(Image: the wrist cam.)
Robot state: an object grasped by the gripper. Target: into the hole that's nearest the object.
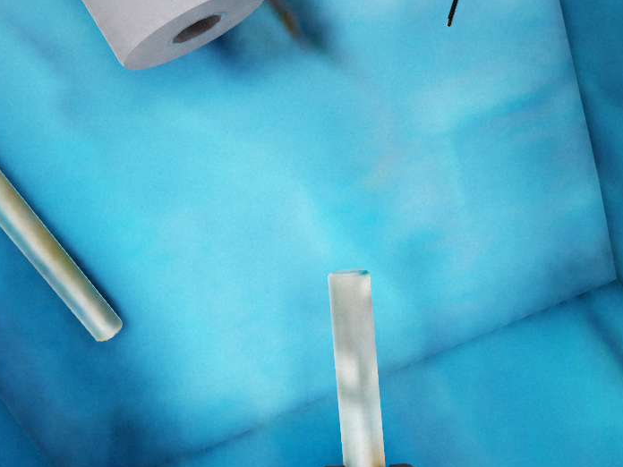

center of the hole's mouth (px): (197, 29)
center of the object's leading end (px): (348, 271)
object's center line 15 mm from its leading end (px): (358, 390)
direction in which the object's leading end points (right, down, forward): [-0.08, -0.99, -0.08]
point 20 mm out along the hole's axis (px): (288, 182)
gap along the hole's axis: 33 mm
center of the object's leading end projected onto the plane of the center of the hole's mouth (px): (208, 34)
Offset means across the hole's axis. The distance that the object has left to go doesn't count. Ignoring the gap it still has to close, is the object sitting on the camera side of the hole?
No
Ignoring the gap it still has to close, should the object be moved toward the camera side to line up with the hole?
Yes
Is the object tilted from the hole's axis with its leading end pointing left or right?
right
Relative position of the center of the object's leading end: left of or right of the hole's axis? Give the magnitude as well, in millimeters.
1 mm right
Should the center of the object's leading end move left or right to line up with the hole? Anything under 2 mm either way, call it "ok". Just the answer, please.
ok
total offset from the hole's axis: 5 mm
